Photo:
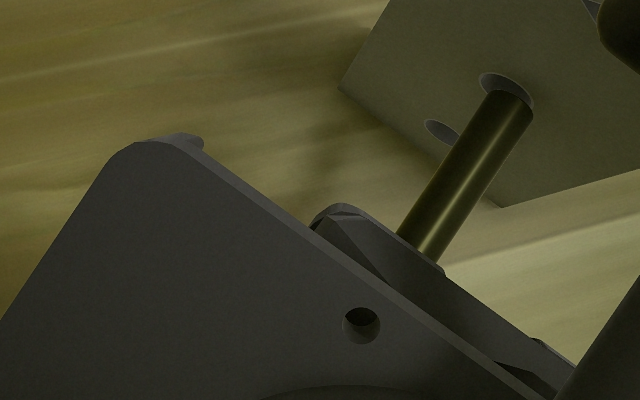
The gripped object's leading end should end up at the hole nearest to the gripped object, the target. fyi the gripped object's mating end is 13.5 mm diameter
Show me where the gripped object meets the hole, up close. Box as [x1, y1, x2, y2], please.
[400, 30, 630, 260]
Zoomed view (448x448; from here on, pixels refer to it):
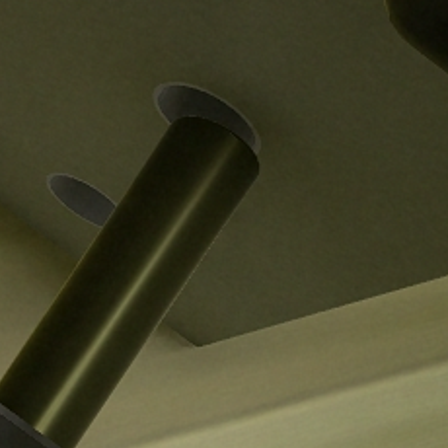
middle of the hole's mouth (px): [206, 121]
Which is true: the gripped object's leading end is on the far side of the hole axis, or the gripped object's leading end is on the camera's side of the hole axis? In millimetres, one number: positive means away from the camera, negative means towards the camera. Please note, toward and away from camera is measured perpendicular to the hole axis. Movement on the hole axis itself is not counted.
-8.7
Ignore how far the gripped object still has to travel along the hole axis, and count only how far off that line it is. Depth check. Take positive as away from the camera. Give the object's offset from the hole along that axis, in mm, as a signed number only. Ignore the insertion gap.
-8.7
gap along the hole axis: 6.3 mm
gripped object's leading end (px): [217, 145]
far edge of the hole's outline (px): [193, 141]
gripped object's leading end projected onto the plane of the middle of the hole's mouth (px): [241, 109]
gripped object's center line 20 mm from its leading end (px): [140, 263]
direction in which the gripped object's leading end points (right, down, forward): [0.56, -0.80, 0.21]
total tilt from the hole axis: 1.6°
